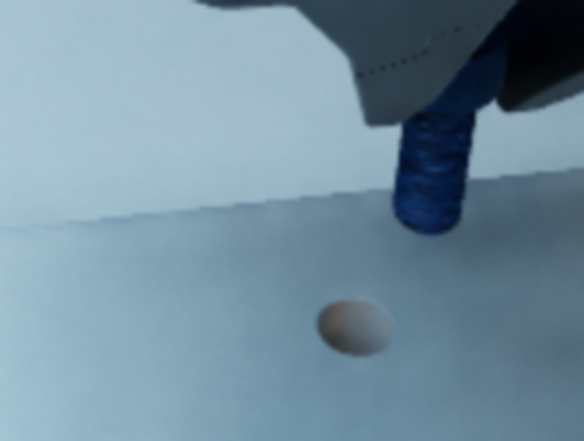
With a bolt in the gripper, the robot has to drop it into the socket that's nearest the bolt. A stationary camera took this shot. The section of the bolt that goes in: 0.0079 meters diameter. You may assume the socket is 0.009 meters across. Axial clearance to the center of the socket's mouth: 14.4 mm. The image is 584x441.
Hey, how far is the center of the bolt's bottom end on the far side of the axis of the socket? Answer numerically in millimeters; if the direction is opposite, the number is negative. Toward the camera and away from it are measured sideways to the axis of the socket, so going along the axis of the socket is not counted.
6.0
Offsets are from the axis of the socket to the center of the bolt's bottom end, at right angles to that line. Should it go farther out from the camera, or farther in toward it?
Farther in toward the camera, 6.0 mm.
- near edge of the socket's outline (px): (351, 354)
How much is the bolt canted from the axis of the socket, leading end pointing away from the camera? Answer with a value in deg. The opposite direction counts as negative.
0.7
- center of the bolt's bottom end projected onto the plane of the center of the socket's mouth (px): (412, 298)
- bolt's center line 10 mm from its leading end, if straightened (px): (436, 145)
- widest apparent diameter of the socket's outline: 78 px
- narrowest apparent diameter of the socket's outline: 54 px
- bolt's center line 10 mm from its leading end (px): (435, 146)
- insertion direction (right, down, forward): [0.01, 0.78, 0.63]
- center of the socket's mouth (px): (356, 326)
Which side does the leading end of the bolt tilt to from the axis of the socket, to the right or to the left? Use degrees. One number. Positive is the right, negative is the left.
0.8
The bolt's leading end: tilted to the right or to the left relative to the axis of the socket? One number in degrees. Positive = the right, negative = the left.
0.8
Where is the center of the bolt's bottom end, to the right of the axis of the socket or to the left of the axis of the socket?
right
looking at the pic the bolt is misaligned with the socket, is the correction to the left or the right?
to the left
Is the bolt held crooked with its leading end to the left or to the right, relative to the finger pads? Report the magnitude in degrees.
0.3° right
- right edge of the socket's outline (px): (395, 332)
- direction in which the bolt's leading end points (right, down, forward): [0.03, 0.77, 0.63]
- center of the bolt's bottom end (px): (426, 210)
